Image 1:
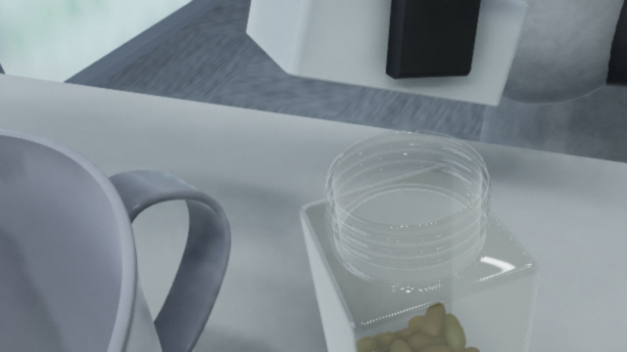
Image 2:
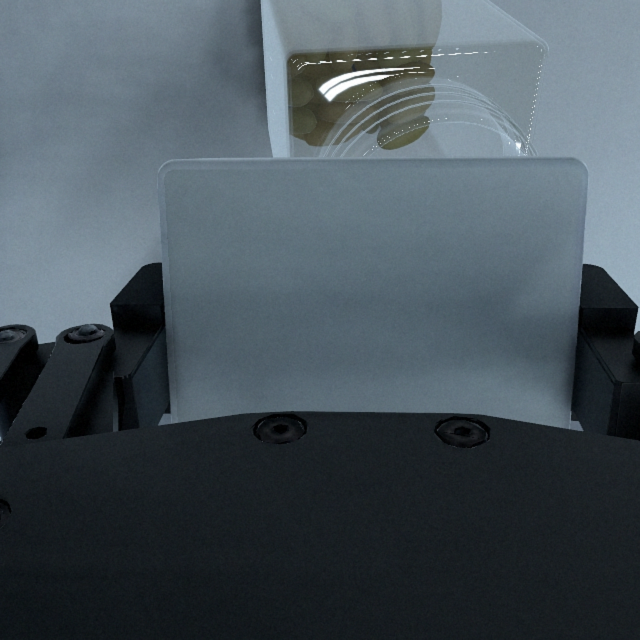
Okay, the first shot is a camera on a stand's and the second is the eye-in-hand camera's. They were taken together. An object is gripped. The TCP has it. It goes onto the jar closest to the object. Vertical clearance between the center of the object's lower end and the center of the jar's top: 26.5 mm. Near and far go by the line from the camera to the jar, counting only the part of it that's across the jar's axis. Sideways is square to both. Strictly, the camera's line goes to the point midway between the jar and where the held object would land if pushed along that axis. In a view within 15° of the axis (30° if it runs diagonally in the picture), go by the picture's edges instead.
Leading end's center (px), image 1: (361,66)
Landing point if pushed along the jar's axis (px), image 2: (345,247)
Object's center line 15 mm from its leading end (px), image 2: (367,347)
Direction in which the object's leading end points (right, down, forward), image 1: [-0.20, 0.92, 0.34]
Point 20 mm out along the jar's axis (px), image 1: (401,113)
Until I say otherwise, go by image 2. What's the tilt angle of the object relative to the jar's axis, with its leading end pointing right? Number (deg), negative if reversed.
+1
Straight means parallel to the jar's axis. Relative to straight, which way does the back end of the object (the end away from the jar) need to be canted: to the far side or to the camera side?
Far side
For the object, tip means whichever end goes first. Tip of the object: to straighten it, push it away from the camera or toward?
Toward
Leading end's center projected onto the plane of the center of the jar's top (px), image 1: (368,143)
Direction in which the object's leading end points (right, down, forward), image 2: [0.07, -0.23, 0.97]
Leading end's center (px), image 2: (368,325)
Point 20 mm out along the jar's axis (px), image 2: (466,277)
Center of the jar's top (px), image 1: (405,173)
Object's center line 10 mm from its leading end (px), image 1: (369,30)
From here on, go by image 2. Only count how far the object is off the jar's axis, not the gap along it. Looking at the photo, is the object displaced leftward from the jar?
Yes
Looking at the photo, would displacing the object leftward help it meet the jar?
No
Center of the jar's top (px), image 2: (438,224)
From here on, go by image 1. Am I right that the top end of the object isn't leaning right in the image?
No
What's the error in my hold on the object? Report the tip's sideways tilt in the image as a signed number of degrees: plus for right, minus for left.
-18°
